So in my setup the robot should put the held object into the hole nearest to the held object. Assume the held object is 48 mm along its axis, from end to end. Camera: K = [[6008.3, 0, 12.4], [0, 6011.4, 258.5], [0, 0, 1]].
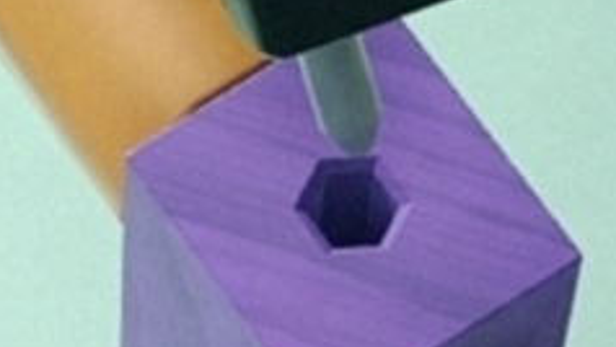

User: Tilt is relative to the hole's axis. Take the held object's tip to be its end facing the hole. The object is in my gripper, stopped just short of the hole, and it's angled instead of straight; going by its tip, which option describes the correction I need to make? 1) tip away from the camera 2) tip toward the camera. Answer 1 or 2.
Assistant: 1
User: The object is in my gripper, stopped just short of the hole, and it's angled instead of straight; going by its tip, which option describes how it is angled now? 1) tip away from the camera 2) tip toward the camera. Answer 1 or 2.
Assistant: 2
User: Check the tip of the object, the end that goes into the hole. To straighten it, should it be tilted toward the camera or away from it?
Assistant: Away from it
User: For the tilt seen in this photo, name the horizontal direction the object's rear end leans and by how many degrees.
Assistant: Left, 14.5°
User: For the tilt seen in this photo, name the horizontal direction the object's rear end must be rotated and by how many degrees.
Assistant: Right, 14.5°
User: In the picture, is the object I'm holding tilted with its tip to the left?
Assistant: No
